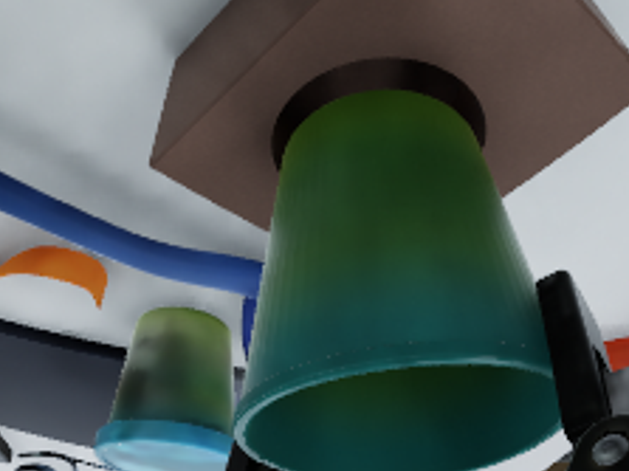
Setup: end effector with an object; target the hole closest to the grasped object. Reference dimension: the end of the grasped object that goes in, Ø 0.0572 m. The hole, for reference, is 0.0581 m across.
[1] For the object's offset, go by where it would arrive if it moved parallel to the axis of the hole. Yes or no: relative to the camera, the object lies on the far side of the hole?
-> Yes
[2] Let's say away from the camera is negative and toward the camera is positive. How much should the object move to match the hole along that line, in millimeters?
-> +2.8 mm
